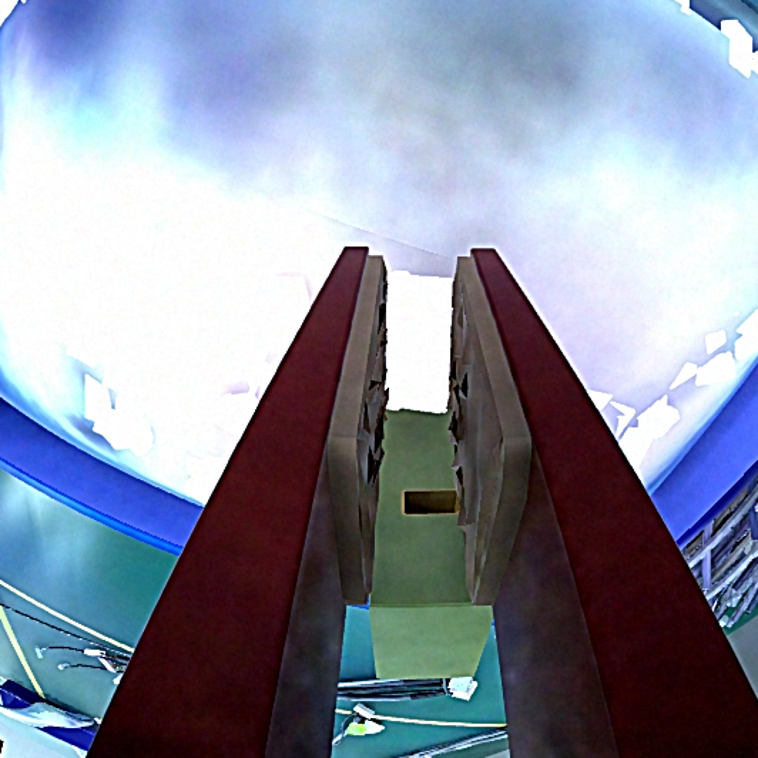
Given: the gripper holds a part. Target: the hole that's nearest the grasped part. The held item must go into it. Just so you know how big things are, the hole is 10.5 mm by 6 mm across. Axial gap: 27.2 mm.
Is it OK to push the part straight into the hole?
Not yet. Swing the part's rear end 12 degrees closer to the camera, pivoting on its leading end. Twist it 17 degrees counterclockwise, as seen from its rear end. Shift the part 3.0 mm right and 3.8 mm farther from the camera. Then push it straight in.

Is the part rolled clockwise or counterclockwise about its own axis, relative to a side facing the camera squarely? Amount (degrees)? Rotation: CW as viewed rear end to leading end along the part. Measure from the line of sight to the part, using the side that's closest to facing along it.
clockwise, 14 degrees

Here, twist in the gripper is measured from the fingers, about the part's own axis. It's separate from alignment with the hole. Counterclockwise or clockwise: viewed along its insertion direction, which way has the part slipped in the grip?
It has slipped clockwise in the grip.

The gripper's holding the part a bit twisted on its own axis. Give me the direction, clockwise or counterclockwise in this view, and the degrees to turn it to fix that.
Counterclockwise, 16°

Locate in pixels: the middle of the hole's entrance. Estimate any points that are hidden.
(431, 502)

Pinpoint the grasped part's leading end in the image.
(418, 406)

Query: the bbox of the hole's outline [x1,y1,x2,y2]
[404, 490, 460, 513]

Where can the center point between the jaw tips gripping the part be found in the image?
(418, 325)

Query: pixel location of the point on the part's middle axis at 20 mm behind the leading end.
(421, 279)

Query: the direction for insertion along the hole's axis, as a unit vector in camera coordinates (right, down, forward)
[0.00, 0.93, 0.37]

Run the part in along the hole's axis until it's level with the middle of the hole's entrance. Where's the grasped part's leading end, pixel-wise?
(414, 516)

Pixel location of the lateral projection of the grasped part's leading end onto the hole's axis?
(438, 392)

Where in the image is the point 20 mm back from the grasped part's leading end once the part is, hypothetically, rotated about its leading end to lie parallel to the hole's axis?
(421, 289)
